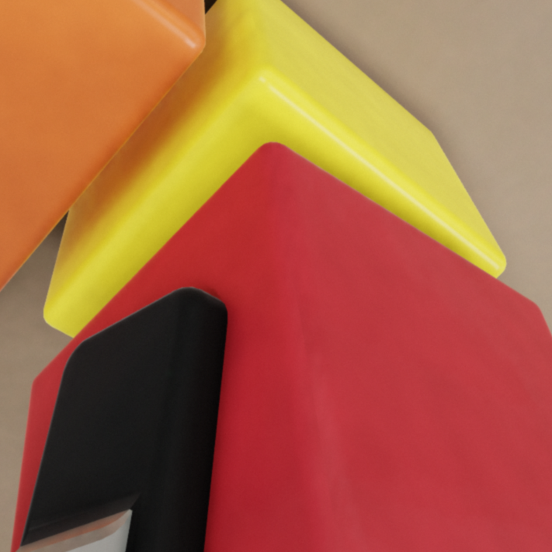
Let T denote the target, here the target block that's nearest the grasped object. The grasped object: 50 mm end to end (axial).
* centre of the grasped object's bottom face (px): [293, 337]
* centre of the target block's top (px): [284, 295]
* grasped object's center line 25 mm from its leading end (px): [319, 504]
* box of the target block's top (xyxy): [35, 63, 514, 463]
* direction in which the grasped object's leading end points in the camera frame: [-0.18, -0.70, 0.69]
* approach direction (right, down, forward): [-0.17, -0.53, 0.83]
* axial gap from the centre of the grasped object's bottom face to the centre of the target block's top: 1.01 cm
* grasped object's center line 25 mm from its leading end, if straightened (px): [316, 476]
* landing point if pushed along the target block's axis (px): [286, 295]
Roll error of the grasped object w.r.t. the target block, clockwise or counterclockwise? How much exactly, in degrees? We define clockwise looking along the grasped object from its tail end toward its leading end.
counterclockwise, 2 deg
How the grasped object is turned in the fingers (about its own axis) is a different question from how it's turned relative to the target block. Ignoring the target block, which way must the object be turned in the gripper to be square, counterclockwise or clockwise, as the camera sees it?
It must be turned clockwise in the gripper.
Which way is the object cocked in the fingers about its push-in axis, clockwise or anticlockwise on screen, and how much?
anticlockwise, 5°
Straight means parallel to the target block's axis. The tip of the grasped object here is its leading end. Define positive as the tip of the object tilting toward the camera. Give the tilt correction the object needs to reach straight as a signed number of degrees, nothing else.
-12
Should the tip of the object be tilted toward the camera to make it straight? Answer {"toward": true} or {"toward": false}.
{"toward": false}
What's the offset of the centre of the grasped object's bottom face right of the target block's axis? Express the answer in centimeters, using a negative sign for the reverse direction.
0.03
